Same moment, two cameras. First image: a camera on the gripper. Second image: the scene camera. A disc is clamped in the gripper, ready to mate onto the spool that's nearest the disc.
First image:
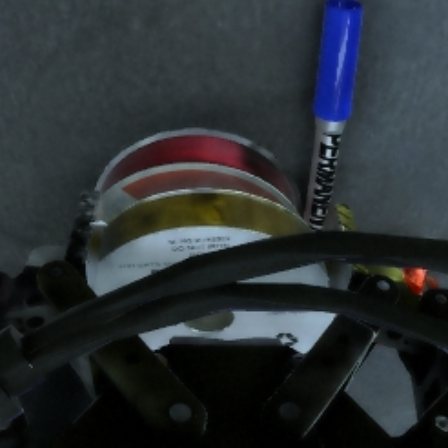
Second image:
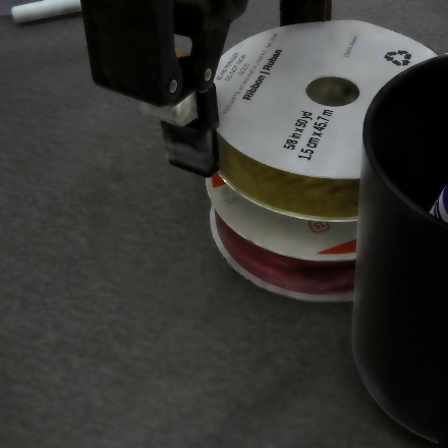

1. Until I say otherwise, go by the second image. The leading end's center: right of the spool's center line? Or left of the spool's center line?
Right

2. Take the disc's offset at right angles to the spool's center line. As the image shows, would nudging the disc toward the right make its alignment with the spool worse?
Yes

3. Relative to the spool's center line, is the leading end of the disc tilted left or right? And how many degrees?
Left, 2.2°

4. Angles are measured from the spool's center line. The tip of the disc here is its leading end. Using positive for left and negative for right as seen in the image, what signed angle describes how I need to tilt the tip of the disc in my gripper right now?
-2.2°

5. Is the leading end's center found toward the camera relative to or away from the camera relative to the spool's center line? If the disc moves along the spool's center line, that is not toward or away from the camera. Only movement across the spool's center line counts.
Away
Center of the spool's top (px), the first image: x=193, y=257
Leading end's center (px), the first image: x=205, y=278
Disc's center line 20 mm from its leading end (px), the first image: x=205, y=317
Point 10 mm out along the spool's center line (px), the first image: x=192, y=274
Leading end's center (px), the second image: x=328, y=134
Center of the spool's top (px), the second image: x=325, y=168
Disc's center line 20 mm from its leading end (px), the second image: x=332, y=93
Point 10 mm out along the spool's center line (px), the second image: x=326, y=149
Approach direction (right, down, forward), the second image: [0.04, 0.68, 0.73]
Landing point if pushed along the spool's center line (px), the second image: x=327, y=159
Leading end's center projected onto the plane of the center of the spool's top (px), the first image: x=206, y=255

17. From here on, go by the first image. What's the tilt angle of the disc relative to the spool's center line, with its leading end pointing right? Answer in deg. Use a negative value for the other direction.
-1.0
